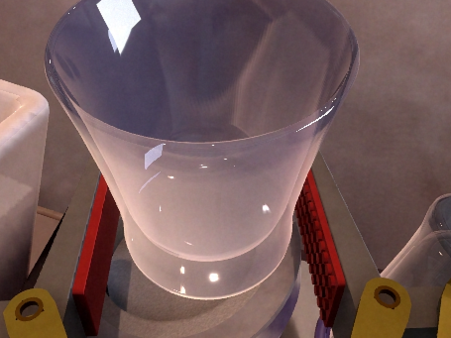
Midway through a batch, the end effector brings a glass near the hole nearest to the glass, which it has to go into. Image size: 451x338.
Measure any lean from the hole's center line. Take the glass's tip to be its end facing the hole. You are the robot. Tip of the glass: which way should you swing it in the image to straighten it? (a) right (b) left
a
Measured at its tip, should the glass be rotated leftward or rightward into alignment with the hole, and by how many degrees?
Rightward, 6°
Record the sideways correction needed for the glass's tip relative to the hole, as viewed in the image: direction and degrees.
Right, 6°
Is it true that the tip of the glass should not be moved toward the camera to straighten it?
No
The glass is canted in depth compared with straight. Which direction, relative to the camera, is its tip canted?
Away from the camera
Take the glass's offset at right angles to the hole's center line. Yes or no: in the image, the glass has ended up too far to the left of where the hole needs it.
No
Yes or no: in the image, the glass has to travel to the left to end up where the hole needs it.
Yes
